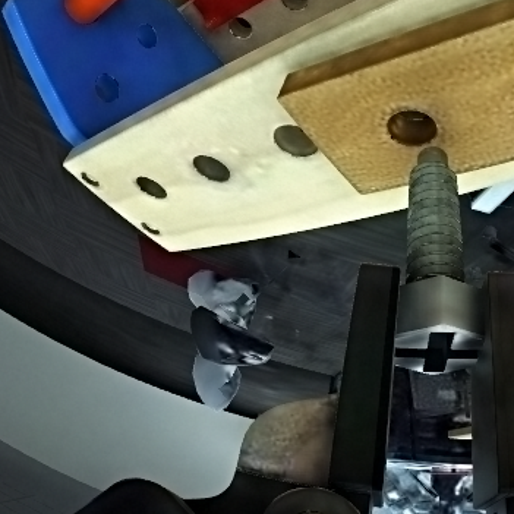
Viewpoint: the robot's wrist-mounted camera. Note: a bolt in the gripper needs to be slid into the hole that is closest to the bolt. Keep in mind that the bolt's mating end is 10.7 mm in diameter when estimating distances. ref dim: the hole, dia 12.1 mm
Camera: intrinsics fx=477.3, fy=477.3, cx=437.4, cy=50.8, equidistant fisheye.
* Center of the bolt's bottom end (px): (432, 157)
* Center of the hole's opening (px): (411, 129)
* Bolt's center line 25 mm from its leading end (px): (434, 237)
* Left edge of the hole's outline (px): (386, 126)
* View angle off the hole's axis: 48°
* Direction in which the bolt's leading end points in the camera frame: [-0.02, -0.47, 0.88]
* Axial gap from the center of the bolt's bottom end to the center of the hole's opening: 4.6 mm
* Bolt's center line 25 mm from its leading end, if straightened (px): (425, 248)
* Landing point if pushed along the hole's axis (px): (433, 143)
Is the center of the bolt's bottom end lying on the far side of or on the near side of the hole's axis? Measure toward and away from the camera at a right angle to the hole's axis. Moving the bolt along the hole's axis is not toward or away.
Far side
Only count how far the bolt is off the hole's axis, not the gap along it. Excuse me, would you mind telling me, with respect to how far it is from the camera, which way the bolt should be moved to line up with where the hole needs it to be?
Nearer the camera
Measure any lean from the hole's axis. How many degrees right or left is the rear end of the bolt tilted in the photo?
3° right.
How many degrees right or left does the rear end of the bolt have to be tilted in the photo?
3° left.
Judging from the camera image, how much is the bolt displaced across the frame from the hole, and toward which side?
5.6 mm toward the right
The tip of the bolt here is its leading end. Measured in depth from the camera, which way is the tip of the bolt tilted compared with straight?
Away from the camera
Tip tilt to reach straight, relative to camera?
10° toward the camera.
